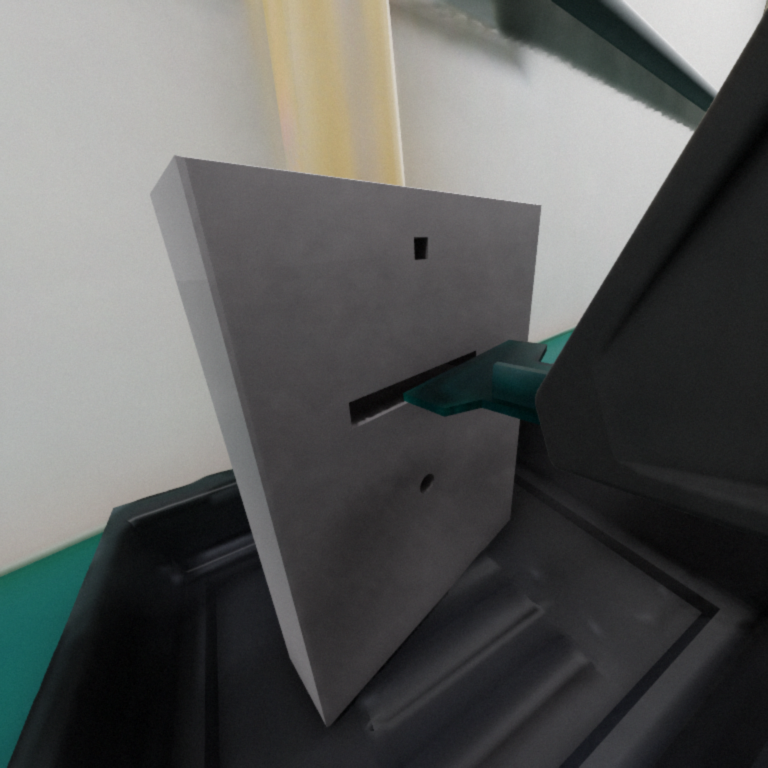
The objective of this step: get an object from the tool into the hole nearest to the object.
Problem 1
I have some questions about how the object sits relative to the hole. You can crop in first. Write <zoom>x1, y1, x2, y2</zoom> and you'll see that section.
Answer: <zoom>310, 150, 650, 490</zoom>
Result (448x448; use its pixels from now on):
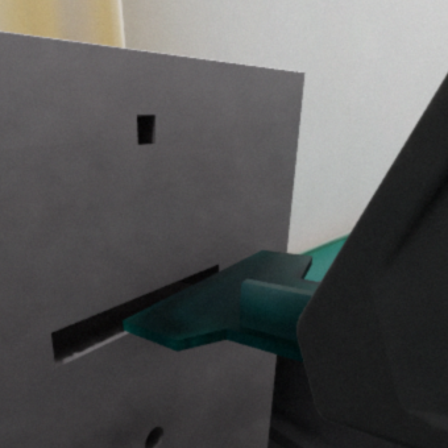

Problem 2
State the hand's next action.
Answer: Roll the object 3° clockwise, as seen from its rear end. Move the object 7.6 mm toward the bottom of the picture and 3.4 mm toward the viewer. Then guide it straight in.
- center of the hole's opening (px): (151, 307)
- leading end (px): (200, 283)
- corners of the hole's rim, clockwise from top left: (51, 333), (219, 263), (218, 290), (55, 368)
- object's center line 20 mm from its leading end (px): (299, 305)
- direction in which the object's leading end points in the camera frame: [-0.68, -0.24, 0.69]
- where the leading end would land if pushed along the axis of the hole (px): (168, 276)
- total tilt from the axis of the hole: 1°
